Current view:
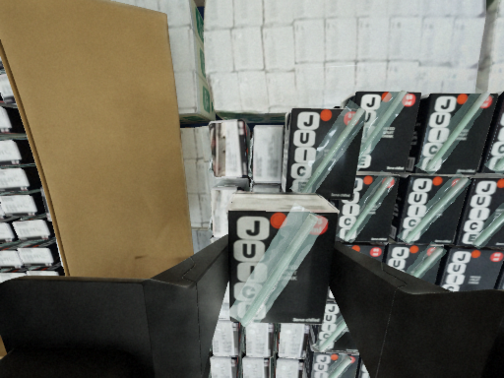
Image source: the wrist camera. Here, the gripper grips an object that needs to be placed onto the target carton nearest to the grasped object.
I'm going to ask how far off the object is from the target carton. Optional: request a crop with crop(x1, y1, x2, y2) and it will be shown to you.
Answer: crop(160, 150, 330, 320)
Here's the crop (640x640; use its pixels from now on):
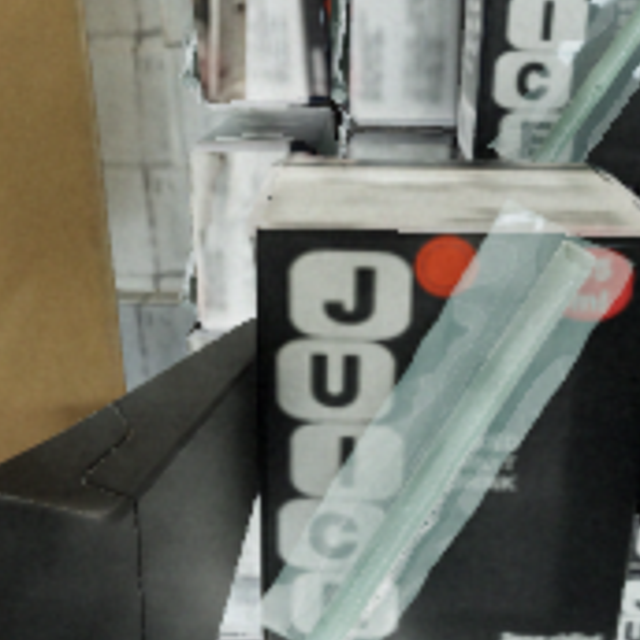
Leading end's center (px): (426, 330)
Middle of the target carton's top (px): (406, 235)
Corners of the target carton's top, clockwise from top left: (345, 132), (479, 138), (464, 332), (339, 325)
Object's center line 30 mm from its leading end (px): (448, 449)
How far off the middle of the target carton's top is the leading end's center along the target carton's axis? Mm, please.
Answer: Can't tell exactly from this far: about 50 to 68 mm. A closer look would settle it.
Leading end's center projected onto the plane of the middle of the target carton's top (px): (413, 222)
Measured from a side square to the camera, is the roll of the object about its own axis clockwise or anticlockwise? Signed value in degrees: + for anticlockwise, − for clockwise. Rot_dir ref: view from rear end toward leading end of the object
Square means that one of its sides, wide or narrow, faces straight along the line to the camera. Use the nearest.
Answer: -12
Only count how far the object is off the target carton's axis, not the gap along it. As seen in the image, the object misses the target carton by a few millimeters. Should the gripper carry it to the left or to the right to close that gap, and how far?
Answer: To the left, 2 mm
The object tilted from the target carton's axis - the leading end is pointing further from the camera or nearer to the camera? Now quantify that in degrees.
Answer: Nearer, 2 degrees
